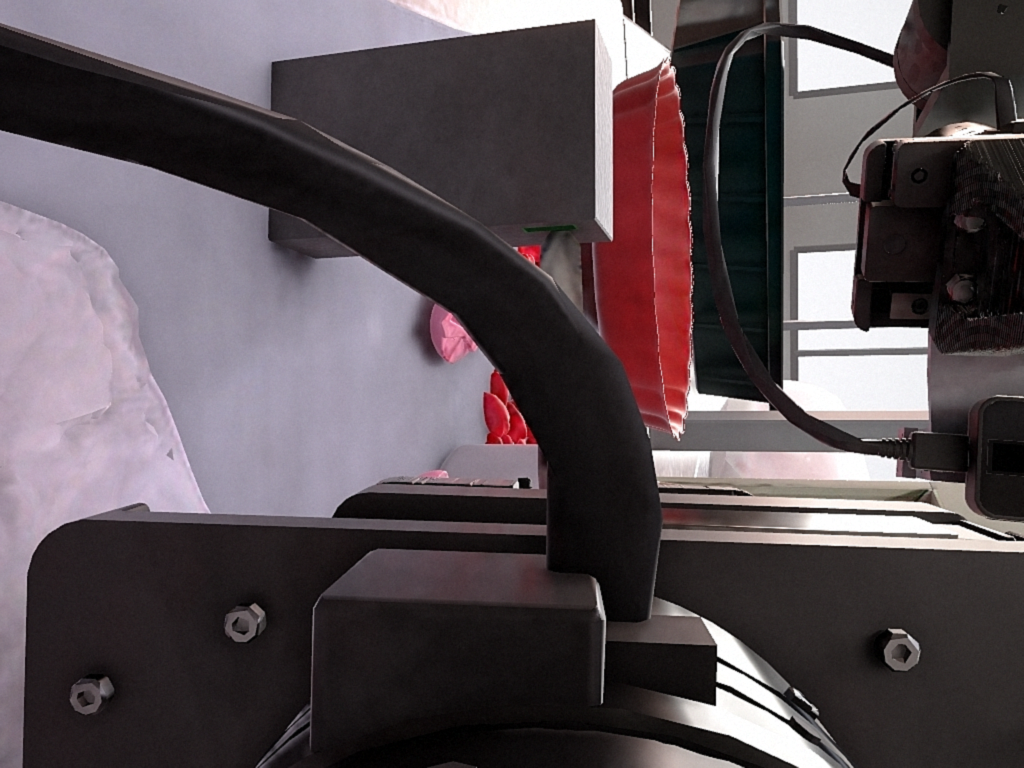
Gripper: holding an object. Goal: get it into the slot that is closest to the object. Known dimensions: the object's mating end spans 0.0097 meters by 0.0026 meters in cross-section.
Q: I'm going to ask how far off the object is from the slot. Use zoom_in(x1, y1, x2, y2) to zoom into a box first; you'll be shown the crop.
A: zoom_in(490, 190, 620, 320)
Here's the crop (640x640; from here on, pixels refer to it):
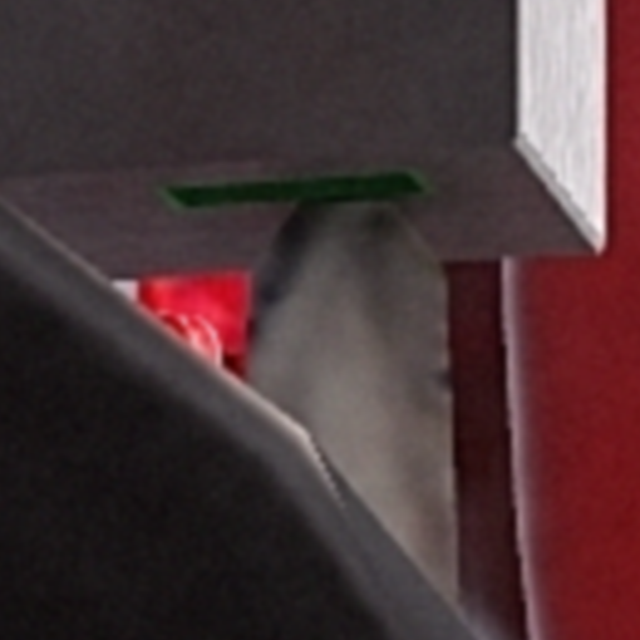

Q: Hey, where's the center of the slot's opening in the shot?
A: (294, 190)

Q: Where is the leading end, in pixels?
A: (346, 205)

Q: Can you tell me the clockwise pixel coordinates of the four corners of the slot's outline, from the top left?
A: (164, 188), (407, 172), (424, 191), (185, 207)

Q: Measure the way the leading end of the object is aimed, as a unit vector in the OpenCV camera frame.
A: [-0.01, -1.00, 0.02]

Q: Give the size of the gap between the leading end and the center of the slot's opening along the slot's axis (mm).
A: 0.3

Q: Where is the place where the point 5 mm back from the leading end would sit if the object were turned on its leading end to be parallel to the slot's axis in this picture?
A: (345, 320)

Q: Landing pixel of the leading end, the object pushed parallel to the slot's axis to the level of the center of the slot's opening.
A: (346, 198)

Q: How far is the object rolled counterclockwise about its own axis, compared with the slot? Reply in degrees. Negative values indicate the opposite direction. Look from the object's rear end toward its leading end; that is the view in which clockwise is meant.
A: -13

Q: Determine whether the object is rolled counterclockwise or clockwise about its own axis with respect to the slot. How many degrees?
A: 13° clockwise

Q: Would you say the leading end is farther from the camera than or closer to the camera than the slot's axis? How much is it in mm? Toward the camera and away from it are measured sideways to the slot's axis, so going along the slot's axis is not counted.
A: 1.5 mm farther

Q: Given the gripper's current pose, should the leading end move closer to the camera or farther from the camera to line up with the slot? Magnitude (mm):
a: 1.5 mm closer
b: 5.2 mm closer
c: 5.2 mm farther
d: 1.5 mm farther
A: a

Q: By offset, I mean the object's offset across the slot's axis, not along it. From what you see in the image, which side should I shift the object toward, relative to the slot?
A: The left
